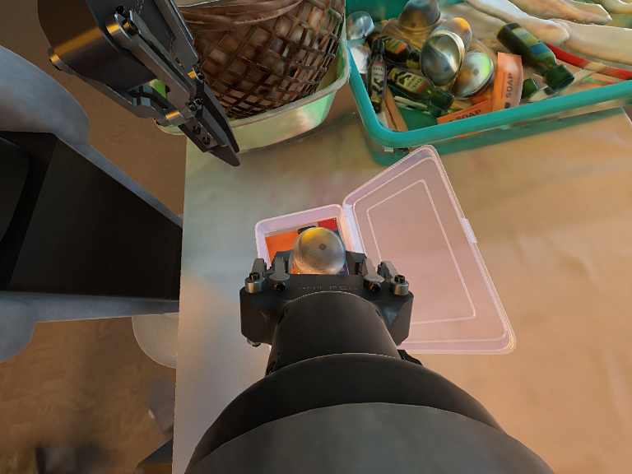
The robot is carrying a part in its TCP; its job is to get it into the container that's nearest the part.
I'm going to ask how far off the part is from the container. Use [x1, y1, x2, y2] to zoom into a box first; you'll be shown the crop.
[120, 110, 470, 460]
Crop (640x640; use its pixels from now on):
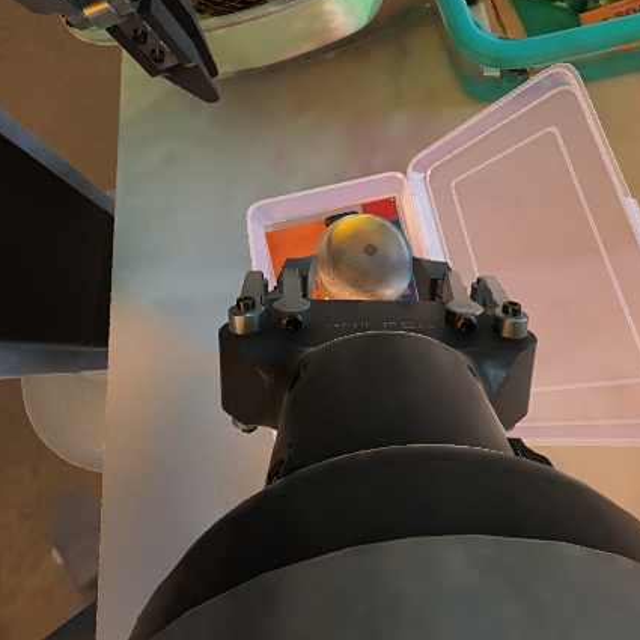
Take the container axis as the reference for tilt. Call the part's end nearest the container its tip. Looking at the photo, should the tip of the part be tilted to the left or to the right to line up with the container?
To the right.
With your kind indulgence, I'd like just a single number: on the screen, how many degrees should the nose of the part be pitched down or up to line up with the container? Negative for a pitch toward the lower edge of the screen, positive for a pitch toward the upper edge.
+4°
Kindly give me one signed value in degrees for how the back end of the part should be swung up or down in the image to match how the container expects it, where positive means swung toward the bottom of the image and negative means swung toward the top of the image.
+4°
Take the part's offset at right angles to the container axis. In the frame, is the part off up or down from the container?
up
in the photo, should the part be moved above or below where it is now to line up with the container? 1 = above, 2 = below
2
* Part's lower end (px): (363, 260)
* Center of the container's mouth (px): (347, 308)
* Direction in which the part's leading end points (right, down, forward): [-0.04, 0.34, 0.94]
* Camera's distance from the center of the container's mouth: 25.0 cm
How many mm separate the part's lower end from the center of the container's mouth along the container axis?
Unclear from nearly end-on: about 0 to 20 mm. A look from the side would help.
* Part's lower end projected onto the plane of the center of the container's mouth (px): (365, 265)
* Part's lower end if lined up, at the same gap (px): (344, 305)
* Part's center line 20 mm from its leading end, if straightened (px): (360, 252)
